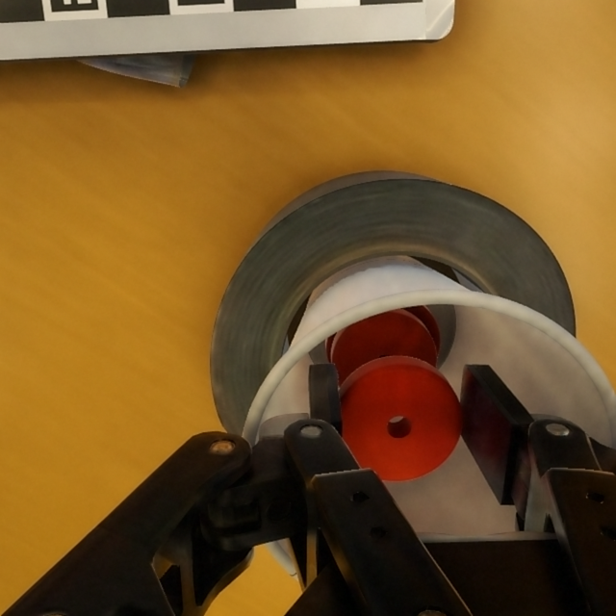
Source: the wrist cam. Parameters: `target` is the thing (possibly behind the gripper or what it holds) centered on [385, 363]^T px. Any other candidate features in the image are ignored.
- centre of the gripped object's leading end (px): (393, 411)
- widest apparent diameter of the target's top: 105 px
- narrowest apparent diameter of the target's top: 95 px
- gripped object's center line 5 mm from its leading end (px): (396, 419)
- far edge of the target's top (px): (399, 408)
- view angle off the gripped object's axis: 28.1°
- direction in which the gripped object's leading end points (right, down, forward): [-0.02, -0.28, 0.96]
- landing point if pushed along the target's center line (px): (381, 370)
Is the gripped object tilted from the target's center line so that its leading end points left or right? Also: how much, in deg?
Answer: 1.0° left
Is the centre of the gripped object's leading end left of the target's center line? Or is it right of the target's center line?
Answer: left
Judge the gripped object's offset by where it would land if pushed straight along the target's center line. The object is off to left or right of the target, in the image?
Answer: Left
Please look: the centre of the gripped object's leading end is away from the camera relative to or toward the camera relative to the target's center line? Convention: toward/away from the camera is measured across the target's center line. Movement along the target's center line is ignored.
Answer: away
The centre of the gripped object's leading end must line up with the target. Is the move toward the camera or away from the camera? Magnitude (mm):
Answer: 2.1 mm toward
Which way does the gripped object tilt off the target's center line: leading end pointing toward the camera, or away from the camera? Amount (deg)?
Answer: 1.0° away
